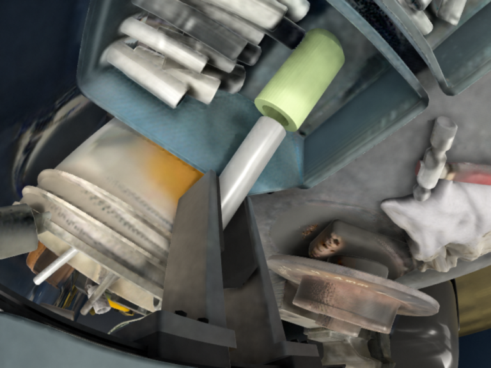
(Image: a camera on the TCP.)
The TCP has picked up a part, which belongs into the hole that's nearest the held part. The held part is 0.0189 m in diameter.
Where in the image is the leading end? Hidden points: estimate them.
(273, 125)

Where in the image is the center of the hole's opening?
(275, 115)

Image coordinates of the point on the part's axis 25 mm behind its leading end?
(251, 158)

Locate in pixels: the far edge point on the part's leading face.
(270, 129)

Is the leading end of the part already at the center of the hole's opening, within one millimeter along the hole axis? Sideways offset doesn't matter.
No

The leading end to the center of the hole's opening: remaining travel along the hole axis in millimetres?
6.3 mm

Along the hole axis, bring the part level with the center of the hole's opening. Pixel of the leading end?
(279, 117)

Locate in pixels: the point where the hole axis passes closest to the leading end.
(269, 123)

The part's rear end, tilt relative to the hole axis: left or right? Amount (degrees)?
2° right

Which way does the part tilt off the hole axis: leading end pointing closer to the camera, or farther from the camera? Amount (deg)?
6° farther

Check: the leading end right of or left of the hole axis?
Right

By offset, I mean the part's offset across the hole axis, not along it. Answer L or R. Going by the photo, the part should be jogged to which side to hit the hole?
L

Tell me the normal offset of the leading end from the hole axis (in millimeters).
3.0
